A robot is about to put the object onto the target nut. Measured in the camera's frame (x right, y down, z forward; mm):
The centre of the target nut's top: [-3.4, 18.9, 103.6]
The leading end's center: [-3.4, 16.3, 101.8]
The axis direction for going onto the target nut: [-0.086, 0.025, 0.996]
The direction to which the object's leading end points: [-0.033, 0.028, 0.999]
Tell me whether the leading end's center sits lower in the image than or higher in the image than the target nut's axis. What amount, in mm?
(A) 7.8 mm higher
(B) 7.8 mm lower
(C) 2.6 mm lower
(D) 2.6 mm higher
D
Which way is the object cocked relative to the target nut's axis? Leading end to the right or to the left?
right
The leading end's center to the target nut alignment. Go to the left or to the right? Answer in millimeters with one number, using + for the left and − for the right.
-0.1
